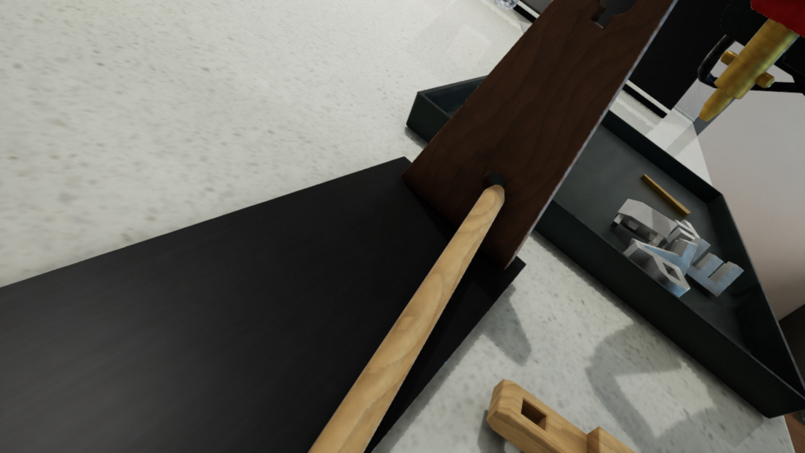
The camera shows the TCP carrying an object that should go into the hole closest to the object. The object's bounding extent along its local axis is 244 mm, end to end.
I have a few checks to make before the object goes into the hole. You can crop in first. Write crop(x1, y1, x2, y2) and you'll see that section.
crop(450, 150, 550, 250)
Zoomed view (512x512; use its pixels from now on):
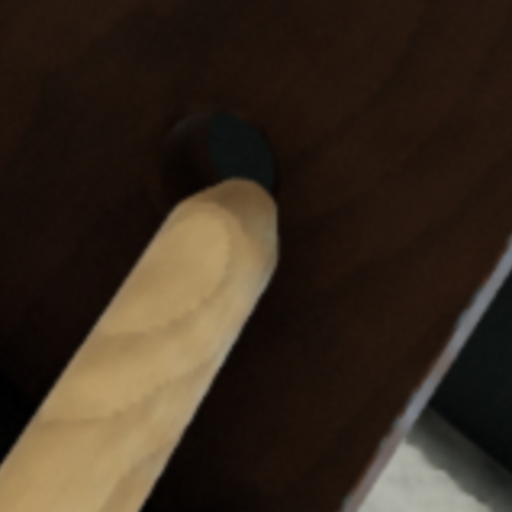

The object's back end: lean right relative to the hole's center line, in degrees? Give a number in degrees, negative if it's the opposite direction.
6

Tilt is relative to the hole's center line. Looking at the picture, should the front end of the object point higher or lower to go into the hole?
lower

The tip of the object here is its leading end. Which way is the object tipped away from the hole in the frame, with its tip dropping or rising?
rising

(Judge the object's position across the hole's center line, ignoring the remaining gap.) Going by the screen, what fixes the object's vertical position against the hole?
Bring it higher

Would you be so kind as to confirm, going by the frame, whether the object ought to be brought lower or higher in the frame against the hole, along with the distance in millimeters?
Higher, 2 mm

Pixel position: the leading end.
[240, 211]

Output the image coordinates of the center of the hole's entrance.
[212, 172]

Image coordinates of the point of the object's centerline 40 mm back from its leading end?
[71, 486]

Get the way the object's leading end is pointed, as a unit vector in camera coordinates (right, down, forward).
[0.40, -0.45, 0.80]

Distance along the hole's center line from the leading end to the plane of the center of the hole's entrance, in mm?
4 mm

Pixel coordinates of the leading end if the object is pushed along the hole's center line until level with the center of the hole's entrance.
[259, 199]

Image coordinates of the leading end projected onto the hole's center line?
[193, 184]

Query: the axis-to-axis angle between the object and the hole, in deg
11°
